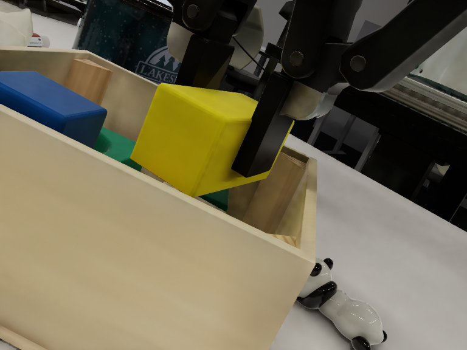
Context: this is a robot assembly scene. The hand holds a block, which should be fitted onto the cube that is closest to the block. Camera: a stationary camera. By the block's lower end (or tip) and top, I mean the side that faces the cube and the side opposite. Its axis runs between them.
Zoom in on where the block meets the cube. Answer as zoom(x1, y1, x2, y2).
zoom(80, 30, 290, 240)
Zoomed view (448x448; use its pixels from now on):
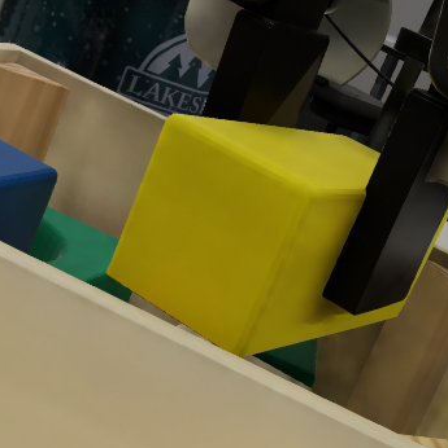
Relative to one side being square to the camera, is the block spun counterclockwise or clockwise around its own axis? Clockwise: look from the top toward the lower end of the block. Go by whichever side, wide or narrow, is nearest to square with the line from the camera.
Clockwise
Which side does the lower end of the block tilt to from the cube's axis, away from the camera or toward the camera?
Away
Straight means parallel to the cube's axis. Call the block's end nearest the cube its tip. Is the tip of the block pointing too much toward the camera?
No
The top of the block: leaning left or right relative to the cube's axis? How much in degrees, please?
1 deg left
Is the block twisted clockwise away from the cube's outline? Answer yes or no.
Yes
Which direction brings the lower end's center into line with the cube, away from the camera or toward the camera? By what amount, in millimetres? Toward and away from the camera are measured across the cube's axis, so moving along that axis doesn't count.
3 mm away
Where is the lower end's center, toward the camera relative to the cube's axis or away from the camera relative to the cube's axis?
Toward
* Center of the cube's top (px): (221, 369)
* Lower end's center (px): (266, 298)
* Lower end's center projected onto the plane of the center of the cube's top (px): (231, 379)
